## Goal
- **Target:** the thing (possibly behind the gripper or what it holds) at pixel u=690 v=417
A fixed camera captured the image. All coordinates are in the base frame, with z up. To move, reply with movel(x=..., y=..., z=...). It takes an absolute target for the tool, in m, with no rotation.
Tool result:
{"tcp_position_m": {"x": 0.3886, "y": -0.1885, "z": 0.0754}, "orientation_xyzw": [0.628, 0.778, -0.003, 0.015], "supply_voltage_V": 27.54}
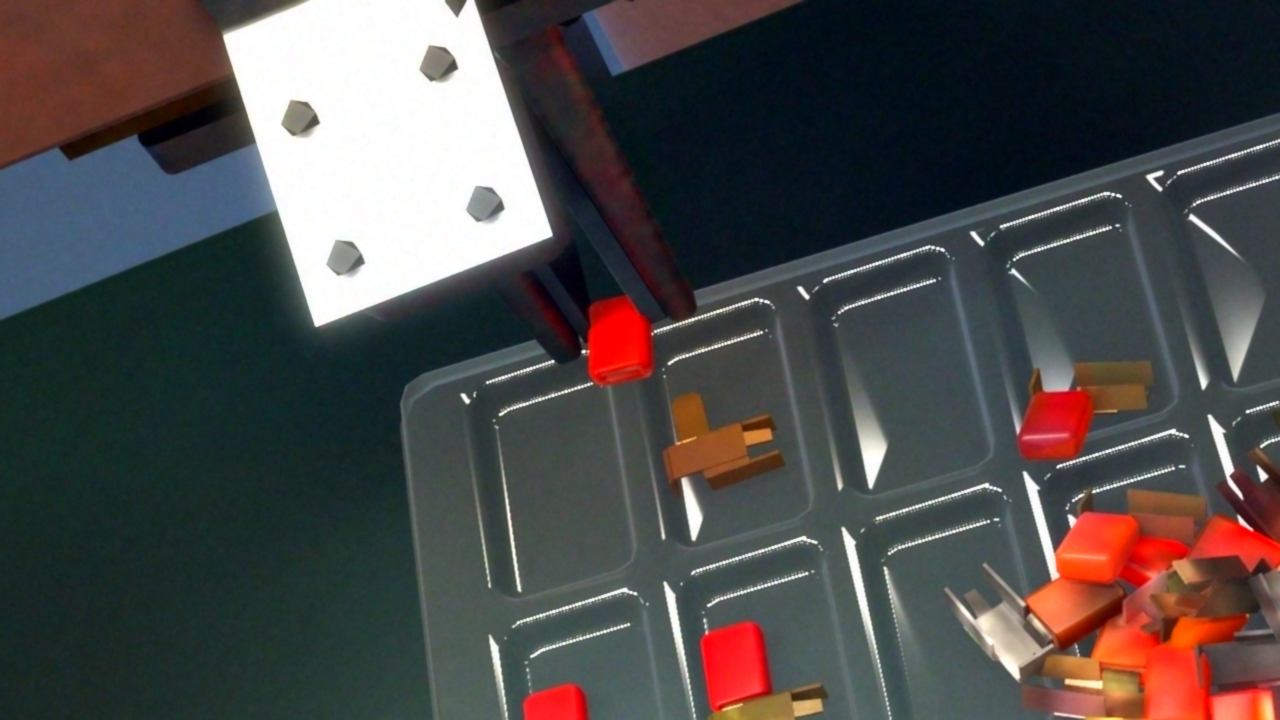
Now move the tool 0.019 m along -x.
movel(x=0.3696, y=-0.1885, z=0.0754)
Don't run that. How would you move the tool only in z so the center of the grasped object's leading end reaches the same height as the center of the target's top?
movel(x=0.3886, y=-0.1885, z=0.0529)
